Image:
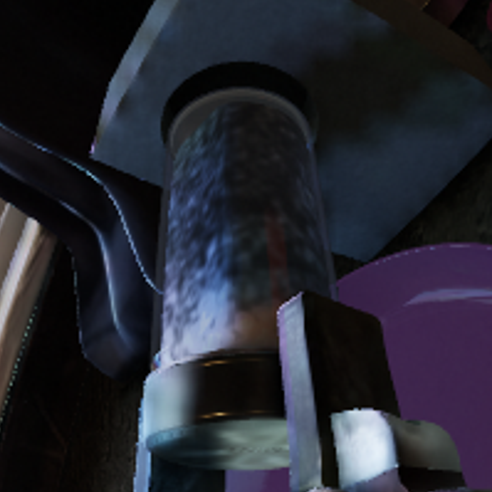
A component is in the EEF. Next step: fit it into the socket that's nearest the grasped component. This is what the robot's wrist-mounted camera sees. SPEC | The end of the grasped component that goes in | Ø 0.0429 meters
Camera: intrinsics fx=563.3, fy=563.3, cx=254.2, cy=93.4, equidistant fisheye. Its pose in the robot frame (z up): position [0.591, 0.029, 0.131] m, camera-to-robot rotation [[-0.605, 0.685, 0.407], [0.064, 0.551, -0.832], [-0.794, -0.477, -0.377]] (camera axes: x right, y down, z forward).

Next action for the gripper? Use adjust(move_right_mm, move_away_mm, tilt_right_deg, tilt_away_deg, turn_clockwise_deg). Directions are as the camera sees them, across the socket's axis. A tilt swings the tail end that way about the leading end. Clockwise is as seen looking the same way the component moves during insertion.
adjust(0.3, 0.1, 1, -6, 0)
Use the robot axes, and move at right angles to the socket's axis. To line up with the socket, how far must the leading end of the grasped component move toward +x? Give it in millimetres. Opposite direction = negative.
-0.1
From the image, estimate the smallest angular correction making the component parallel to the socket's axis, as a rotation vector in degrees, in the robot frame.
[3, 0, 5]
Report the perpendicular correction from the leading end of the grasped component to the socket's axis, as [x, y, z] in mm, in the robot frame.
[-0.1, 0.0, -0.3]
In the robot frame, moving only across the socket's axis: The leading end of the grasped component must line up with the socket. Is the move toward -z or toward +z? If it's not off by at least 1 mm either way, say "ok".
ok
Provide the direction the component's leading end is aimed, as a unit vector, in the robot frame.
[-0.09, -0.99, 0.05]
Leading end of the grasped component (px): [239, 138]
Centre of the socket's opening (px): [239, 129]
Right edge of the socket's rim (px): [318, 124]
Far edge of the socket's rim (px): [243, 187]
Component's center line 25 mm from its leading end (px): [242, 202]
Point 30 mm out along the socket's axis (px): [244, 198]
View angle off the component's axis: 43.9°
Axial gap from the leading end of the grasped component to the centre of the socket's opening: 4.3 mm
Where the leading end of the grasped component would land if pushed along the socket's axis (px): [238, 129]
